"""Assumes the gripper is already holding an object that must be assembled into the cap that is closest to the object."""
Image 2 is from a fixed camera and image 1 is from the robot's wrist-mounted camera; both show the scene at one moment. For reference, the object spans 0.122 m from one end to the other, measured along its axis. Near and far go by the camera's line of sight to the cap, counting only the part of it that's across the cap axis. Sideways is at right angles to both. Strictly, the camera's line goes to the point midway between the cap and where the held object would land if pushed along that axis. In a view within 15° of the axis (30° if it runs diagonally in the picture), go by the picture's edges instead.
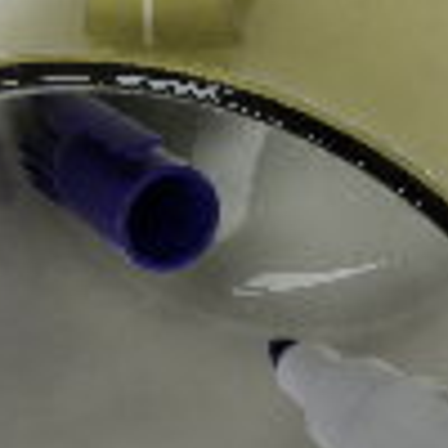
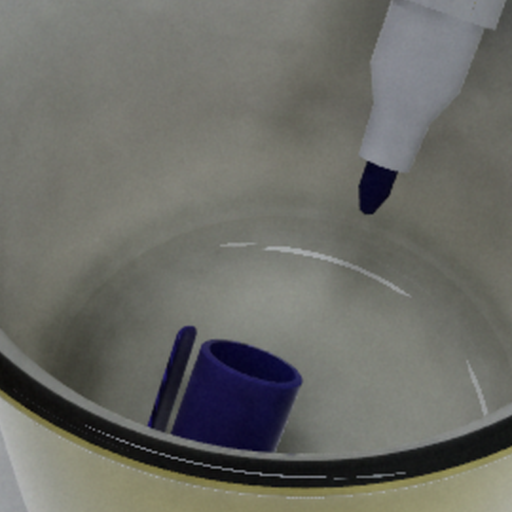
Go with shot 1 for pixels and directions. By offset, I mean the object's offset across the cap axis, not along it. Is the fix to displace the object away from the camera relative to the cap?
No

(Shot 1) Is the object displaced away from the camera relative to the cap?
Yes

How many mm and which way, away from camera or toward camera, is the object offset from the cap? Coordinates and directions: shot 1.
6.3 mm away from the camera.

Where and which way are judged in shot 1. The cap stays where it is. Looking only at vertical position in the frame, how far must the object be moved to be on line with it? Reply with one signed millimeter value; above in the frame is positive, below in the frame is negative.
+5.7 mm

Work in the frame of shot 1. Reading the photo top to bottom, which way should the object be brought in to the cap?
Toward the top
